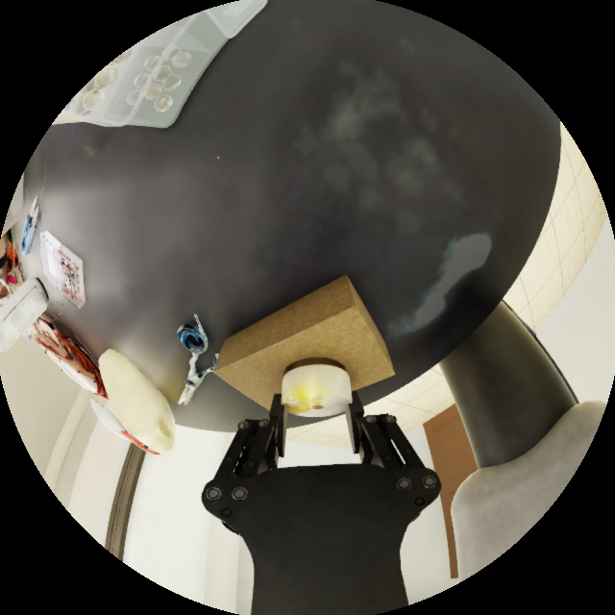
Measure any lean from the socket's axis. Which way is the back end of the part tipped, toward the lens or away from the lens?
Away from the lens
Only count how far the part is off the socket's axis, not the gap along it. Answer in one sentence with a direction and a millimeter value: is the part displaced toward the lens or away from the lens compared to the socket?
It is displaced 3.3 mm toward the lens.
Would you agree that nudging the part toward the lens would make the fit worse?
Yes
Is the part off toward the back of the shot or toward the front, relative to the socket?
Toward the front
